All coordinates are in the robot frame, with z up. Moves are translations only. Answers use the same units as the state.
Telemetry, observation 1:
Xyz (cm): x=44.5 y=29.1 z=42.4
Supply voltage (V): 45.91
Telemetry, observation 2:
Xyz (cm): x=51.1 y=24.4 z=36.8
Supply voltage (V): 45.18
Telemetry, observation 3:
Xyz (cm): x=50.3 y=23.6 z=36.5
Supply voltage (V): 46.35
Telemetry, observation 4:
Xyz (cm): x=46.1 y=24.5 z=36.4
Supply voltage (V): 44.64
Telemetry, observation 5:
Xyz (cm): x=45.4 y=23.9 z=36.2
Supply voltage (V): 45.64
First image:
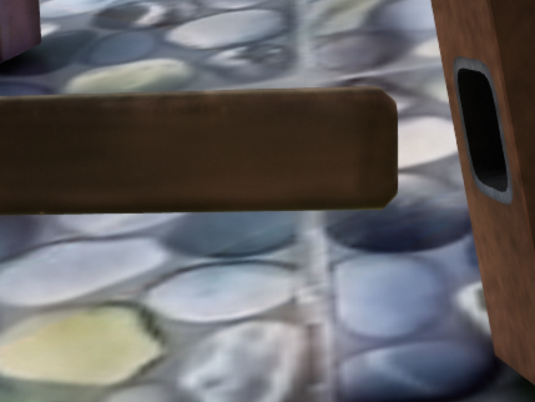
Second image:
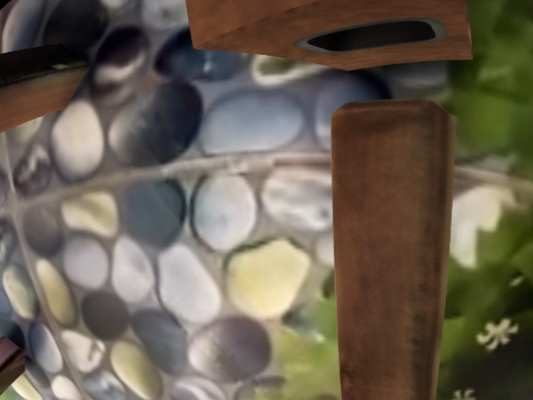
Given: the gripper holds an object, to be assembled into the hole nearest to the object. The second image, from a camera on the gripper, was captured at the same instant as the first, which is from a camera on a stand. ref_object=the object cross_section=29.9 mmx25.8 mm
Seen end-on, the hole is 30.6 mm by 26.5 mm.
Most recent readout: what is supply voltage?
45.64 V
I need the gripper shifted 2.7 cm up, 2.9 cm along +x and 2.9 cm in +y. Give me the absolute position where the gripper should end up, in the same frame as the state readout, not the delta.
x=48.3 y=26.8 z=38.9
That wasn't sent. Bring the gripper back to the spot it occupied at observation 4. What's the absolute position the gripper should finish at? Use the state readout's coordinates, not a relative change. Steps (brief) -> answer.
Now at x=45.4 y=23.9 z=36.2
Move by x=0.7 y=0.6 z=0.2
x: 45.4 + 0.7 = 46.1
y: 23.9 + 0.6 = 24.5
z: 36.2 + 0.2 = 36.4
So: x=46.1 y=24.5 z=36.4
